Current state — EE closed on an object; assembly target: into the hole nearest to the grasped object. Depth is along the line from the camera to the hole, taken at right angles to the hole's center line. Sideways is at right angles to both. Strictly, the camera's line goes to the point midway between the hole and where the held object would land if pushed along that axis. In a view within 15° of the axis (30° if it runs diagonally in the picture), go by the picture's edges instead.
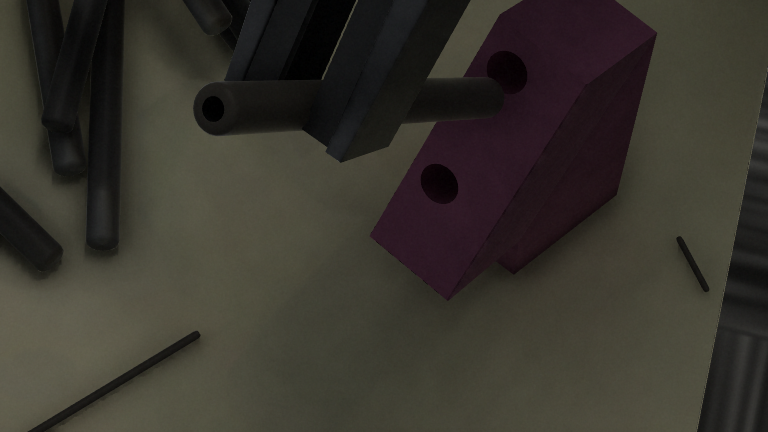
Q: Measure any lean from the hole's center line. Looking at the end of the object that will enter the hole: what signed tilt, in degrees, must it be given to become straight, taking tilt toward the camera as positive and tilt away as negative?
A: 14°
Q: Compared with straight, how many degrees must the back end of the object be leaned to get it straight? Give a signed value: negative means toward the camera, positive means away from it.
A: +14°
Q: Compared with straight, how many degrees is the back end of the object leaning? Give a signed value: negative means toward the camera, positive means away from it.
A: -14°
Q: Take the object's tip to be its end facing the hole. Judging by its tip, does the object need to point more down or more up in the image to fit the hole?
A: up
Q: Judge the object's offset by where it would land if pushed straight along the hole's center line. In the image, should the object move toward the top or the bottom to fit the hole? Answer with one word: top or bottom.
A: top
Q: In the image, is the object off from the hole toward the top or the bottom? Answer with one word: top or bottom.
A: bottom
